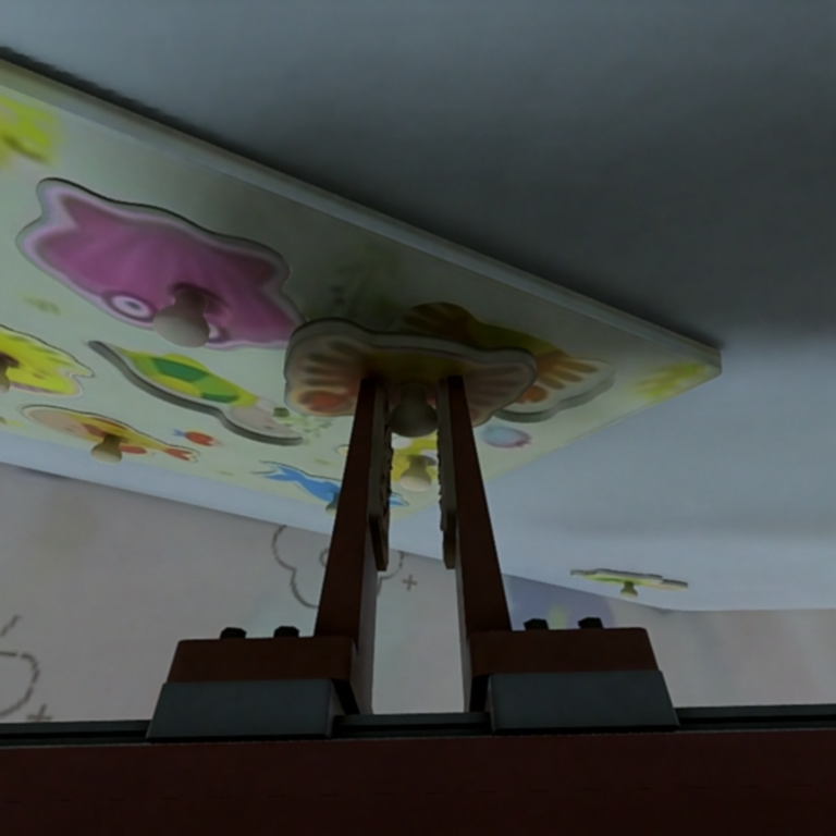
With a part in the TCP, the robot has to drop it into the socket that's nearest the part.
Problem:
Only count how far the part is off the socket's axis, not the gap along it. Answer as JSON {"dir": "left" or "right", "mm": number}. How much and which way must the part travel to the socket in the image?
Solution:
{"dir": "right", "mm": 20.8}

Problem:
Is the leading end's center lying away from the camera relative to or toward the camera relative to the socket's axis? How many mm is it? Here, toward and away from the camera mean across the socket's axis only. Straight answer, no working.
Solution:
toward, 4.4 mm

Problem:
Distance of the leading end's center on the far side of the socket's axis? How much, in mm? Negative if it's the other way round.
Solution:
-4.4

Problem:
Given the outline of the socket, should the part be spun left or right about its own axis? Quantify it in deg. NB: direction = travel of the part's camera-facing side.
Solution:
right, 6 degrees

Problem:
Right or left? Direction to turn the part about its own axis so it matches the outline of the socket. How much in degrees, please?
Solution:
right, 6 degrees

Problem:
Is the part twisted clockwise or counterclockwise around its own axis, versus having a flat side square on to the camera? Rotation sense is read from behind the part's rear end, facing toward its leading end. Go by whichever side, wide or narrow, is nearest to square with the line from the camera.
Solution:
clockwise

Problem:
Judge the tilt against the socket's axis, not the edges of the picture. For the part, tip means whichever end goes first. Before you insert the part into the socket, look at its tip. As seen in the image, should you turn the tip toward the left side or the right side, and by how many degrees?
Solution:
The right side, 9 degrees

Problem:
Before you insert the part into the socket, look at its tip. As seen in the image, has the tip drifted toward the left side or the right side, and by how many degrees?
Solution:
The left side, 9 degrees
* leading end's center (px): (404, 377)
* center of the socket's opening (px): (487, 374)
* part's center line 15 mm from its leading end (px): (405, 433)
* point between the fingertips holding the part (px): (413, 411)
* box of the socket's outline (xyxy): [371, 303, 614, 423]
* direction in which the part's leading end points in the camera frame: [-0.02, -0.92, 0.39]
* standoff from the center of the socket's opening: 6.6 mm
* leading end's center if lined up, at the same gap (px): (484, 396)
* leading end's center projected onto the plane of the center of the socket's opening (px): (408, 355)
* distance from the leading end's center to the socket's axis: 21.2 mm
